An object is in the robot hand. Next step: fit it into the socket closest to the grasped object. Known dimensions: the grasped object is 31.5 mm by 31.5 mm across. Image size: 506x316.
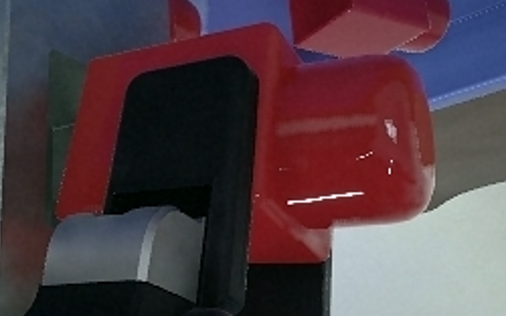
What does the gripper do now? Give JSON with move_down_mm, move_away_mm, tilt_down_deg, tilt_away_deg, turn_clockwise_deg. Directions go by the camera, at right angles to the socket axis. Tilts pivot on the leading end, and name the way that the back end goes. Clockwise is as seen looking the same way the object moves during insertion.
{"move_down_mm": -3.2, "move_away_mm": 0.3, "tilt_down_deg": -5, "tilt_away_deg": 1, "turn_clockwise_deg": -10}
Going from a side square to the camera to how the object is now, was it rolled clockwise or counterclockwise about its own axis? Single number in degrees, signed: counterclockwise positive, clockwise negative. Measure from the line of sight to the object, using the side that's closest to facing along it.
-26.2
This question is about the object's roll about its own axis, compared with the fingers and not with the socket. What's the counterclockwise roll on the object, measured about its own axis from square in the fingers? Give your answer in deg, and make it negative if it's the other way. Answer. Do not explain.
0.3
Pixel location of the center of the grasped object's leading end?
(124, 166)
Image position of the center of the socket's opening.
(107, 153)
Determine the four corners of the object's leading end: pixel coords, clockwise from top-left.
(89, 56), (176, 128), (155, 266), (52, 217)
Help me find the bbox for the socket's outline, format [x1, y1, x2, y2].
[44, 46, 157, 246]
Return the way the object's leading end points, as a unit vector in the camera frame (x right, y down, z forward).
[-0.87, 0.10, 0.48]
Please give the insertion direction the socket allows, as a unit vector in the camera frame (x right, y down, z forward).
[-0.86, 0.19, 0.46]
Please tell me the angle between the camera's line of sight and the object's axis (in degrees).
53.4°
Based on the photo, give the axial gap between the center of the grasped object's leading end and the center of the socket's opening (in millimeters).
3.5 mm
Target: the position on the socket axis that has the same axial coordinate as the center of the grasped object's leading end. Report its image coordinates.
(121, 150)
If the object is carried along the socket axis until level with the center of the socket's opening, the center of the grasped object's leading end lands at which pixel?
(109, 169)
